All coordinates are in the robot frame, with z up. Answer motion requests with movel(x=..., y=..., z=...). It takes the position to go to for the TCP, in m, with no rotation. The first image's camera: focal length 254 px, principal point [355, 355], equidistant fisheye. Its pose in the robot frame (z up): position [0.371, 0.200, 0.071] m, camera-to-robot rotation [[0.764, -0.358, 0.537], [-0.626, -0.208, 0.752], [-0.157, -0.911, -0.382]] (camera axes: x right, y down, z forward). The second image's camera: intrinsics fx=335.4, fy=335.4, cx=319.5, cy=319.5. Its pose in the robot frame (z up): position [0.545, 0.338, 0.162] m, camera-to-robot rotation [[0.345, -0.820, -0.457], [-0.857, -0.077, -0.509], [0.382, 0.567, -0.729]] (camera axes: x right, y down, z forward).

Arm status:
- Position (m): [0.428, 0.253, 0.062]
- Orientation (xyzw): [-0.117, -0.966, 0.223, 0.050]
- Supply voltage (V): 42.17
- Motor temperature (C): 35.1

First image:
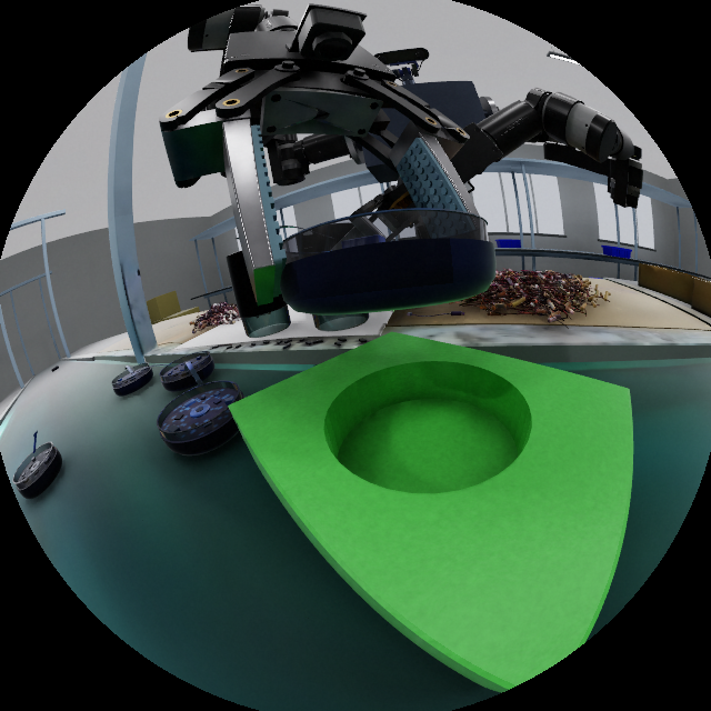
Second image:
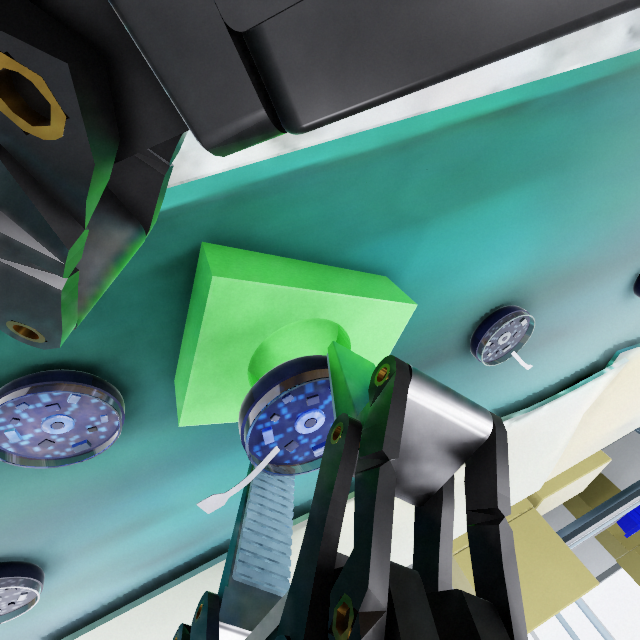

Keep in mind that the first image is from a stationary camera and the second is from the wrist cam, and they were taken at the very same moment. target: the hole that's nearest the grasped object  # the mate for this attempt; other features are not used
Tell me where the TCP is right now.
[0.428, 0.253, 0.062]
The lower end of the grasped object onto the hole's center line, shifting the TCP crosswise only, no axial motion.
movel(x=0.425, y=0.238, z=0.062)
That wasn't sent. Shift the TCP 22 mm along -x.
movel(x=0.406, y=0.253, z=0.062)
